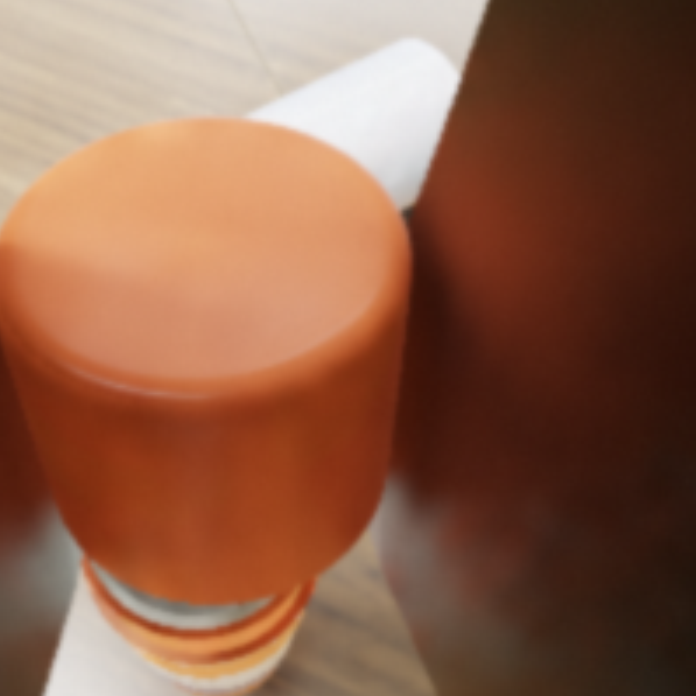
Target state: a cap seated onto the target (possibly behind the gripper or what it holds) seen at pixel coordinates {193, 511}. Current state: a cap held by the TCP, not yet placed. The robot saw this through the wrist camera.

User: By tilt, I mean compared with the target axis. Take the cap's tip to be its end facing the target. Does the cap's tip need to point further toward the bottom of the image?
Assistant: No
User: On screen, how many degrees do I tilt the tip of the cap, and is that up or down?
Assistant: 17°, up
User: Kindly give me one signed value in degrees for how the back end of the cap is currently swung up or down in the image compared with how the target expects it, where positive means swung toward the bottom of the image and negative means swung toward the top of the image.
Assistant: -17°
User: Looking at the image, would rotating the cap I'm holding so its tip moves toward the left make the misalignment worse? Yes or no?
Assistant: No
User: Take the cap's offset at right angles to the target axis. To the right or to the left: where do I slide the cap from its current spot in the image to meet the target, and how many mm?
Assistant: To the left, 2.8 mm
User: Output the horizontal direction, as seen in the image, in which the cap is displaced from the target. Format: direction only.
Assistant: right
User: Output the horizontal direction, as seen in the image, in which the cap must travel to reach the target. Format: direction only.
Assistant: left
